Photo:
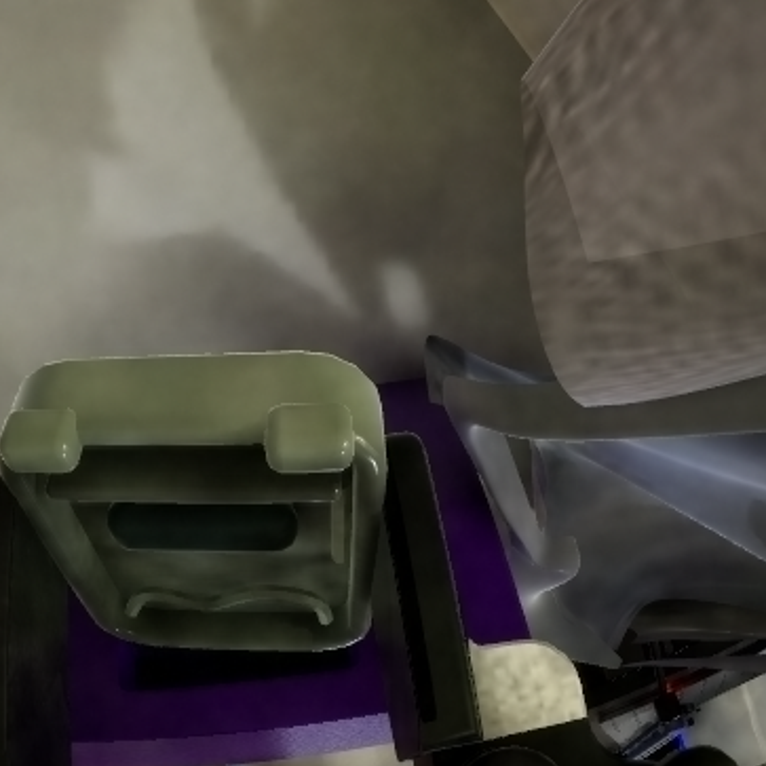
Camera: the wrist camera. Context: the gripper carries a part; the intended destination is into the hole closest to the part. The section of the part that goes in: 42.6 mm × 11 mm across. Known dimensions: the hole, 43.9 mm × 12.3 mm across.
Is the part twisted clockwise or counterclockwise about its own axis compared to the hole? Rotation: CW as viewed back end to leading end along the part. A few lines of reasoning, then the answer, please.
Across its leading end, its midline runs from (139, 618) to (342, 622)
Matched to the hole, that would run from (138, 632) to (341, 608)
So it's rolled about 9° clockwise
Final answer: Clockwise

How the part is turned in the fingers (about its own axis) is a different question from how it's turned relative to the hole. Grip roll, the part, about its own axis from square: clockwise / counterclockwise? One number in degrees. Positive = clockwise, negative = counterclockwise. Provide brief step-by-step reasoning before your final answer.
Across its leading end, its midline runs from (139, 618) to (342, 622)
Square in the fingers, that would run from (138, 633) to (340, 607)
So it's rolled about 9° clockwise
Final answer: 9

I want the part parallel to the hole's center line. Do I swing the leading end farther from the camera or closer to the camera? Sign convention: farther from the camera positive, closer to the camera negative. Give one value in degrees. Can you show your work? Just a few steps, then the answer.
If it were straight, the part would be seen about 22° from end-on
It's seen about 25° from end-on
Its back end leans 25 - 22 = 3° farther from the camera, so its leading end points closer to the camera
Final answer: 3

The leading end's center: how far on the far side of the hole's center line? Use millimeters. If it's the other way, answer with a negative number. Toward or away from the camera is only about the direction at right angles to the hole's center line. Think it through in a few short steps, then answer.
Leading end at (239, 622), hole at (236, 650)
Gap along the axis ≈ 14.3 mm
Pushed straight in, it lands at (245, 650)
Its miss has a component of 2.0 px closer to the camera
Scale that way ≈ 5.02 px/mm
Offset = 2.0 / 5.02 = 0.4 mm
Final answer: -0.4

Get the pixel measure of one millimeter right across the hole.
5.5

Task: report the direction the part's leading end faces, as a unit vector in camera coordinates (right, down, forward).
[0.13, 0.71, 0.69]
